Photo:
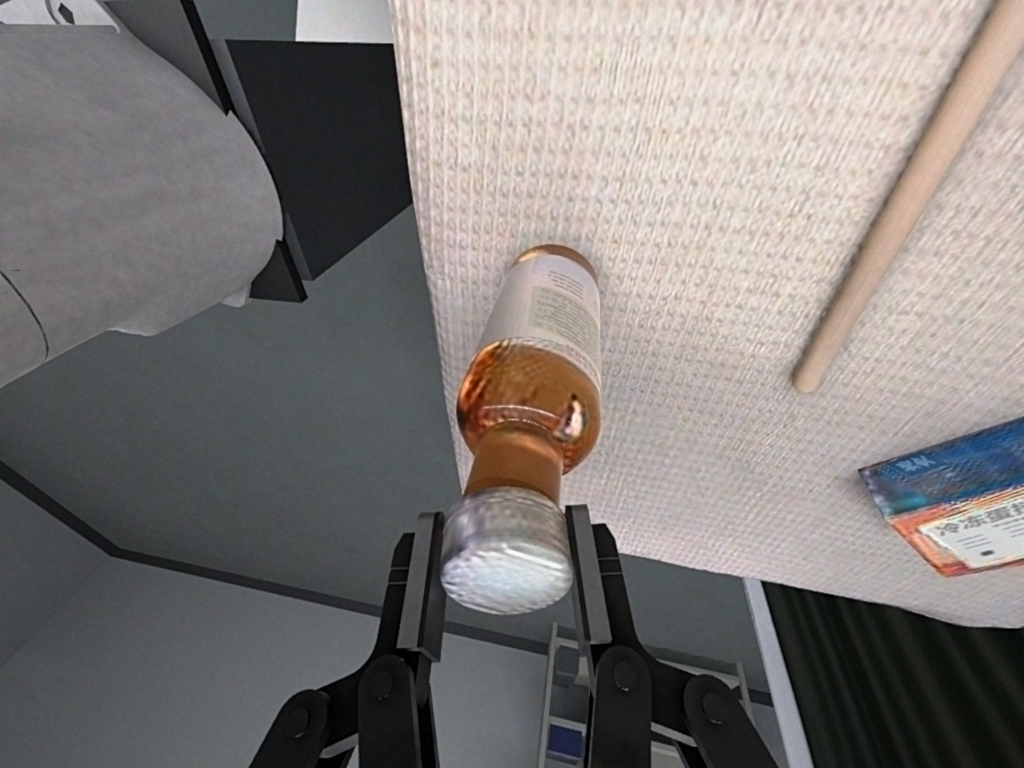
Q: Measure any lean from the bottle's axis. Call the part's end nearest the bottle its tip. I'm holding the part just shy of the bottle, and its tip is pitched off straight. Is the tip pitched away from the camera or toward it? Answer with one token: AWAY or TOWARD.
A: AWAY

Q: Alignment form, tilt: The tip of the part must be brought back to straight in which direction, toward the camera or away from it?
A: The tip must be brought back 8° toward the camera.

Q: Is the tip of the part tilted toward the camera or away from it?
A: away

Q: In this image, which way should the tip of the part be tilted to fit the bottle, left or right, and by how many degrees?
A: Right, 10 degrees
